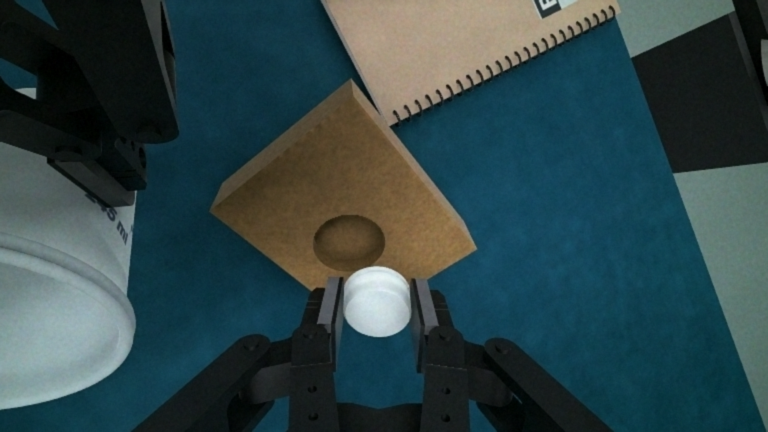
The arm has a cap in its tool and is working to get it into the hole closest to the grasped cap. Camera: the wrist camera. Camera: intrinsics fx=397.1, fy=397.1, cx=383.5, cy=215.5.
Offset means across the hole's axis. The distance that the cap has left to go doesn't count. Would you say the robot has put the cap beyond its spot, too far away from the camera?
Yes
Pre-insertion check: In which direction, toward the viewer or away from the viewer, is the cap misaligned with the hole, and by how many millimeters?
Away from the viewer, 11.4 mm
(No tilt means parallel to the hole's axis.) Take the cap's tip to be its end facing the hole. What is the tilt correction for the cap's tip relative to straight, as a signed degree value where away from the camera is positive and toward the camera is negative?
-4°
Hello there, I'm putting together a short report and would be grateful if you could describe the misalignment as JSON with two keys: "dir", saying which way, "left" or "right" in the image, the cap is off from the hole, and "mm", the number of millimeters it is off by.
{"dir": "right", "mm": 11.0}
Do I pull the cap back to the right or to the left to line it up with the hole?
left
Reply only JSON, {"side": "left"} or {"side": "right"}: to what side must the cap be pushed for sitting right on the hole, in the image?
{"side": "left"}
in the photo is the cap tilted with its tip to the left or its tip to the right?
right
